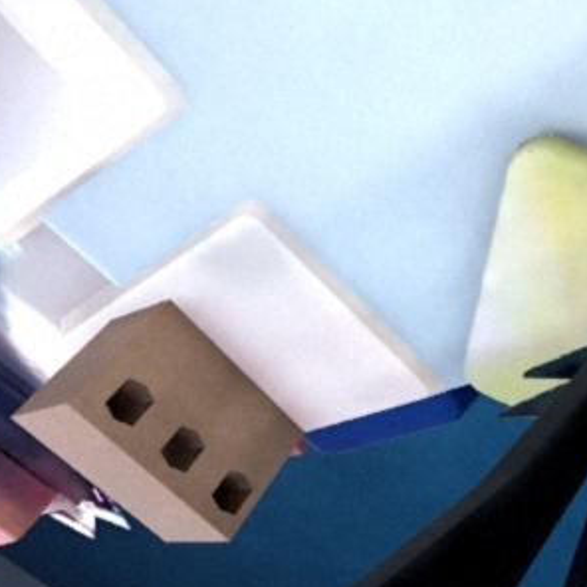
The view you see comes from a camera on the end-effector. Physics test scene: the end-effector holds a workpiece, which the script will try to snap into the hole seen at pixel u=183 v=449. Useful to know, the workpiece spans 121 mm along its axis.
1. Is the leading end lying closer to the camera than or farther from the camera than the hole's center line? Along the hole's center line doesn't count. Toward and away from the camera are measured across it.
closer
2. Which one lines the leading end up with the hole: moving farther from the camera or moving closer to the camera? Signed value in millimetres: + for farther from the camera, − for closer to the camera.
17.5
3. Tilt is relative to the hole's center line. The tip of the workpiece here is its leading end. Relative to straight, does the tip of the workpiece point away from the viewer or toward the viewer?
away
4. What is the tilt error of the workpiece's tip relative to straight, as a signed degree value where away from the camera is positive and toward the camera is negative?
+12°
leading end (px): (513, 394)
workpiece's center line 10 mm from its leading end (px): (548, 388)
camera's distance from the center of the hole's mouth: 27.8 cm
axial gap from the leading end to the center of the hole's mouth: 151.8 mm
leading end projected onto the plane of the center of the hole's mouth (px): (126, 450)
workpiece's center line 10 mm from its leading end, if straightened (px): (556, 388)
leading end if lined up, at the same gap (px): (569, 396)
